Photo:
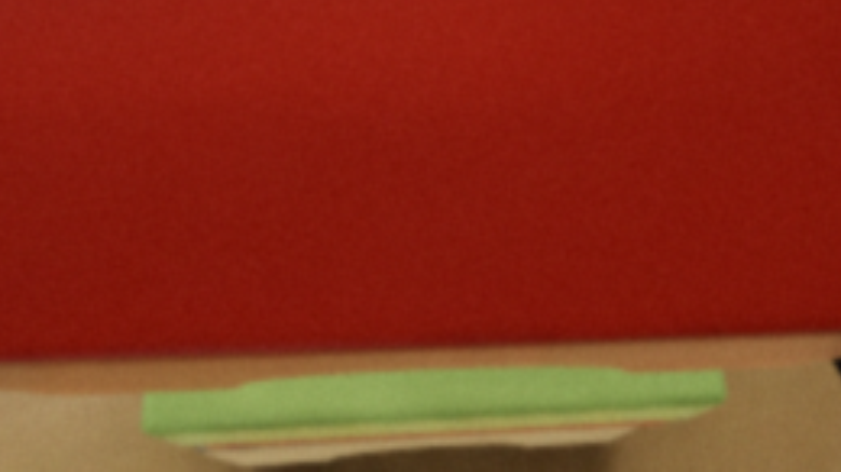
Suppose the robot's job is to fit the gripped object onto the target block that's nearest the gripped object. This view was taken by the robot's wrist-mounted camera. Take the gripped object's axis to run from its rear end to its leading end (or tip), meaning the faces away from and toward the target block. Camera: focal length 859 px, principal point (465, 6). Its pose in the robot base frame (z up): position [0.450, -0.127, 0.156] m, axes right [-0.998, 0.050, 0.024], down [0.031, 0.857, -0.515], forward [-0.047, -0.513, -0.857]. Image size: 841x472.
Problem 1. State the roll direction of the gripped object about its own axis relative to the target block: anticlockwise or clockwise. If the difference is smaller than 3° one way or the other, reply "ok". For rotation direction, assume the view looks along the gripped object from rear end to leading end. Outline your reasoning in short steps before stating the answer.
Across its leading end, its midline runs from (81, 243) to (770, 220)
Matched to the target block, that would run from (80, 247) to (770, 216)
So it's rolled about 1° clockwise
Answer: ok
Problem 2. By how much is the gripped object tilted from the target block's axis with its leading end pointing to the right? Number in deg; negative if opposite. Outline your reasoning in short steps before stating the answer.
Leading end at (431, 231)
30 mm back along its center line: (424, 120)
If it were straight, that would be at (426, 79)
The difference has a component of 0.6 px to the left
At about 17.71 px/mm, that's 0.6 / 17.71 = 0.0 mm
Its rear end leans asin(0.0 / 30) = 0° that way
Answer: 0
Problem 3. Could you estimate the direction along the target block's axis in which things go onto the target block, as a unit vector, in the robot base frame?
[0.00, 0.00, -1.00]
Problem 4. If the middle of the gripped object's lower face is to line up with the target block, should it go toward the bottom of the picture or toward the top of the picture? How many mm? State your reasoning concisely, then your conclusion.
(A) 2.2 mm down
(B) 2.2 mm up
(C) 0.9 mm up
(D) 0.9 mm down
Leading end at (431, 231), target block at (433, 268)
Gap along the axis ≈ 21.1 mm
Pushed straight on, it lands at (433, 288)
Its miss has a component of 20.4 px toward the bottom of the picture
Scale that way ≈ 9.37 px/mm
Offset = 20.4 / 9.37 = 2.2 mm
Answer: B
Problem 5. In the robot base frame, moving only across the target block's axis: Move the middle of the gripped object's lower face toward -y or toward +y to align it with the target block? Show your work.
Move to the right ≈ 0.0 mm, along [-1.00, 0.05, 0.00]
Move toward the bottom of the picture ≈ -2.2 mm, along [0.05, 1.00, 0.00]
y: 0.0 × 0.05 + -2.2 × 1.0 = -2.2 mm
Answer: -y
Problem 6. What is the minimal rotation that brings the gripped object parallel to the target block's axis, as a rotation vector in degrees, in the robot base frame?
[5, 0, 0]
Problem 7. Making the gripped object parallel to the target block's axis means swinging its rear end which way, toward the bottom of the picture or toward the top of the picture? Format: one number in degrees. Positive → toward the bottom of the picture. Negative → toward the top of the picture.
-5
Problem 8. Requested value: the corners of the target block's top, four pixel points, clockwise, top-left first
(171, 147), (681, 128), (734, 406), (132, 438)
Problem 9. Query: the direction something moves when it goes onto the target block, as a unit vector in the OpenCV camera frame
[-0.02, 0.51, 0.86]
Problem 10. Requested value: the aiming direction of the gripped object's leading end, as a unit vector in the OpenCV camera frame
[-0.02, 0.44, 0.90]
